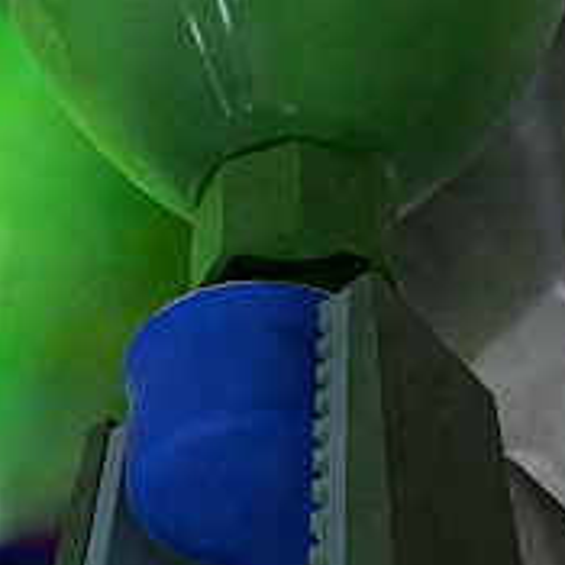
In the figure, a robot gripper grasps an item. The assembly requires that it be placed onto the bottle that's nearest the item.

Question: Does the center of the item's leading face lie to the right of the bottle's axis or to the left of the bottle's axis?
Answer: Left

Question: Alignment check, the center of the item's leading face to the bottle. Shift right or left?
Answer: Right

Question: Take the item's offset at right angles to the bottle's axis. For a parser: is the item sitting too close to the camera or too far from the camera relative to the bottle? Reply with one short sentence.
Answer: It is too far from the camera.

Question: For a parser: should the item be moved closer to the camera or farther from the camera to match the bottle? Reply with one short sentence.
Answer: It should be moved closer to the camera.

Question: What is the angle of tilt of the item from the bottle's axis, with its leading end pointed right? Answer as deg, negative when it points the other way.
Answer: -1
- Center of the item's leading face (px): [258, 371]
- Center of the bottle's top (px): [297, 305]
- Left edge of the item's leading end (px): [124, 375]
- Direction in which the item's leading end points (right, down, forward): [-0.02, -0.68, 0.73]
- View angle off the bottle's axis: 47°
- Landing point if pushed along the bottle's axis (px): [258, 342]
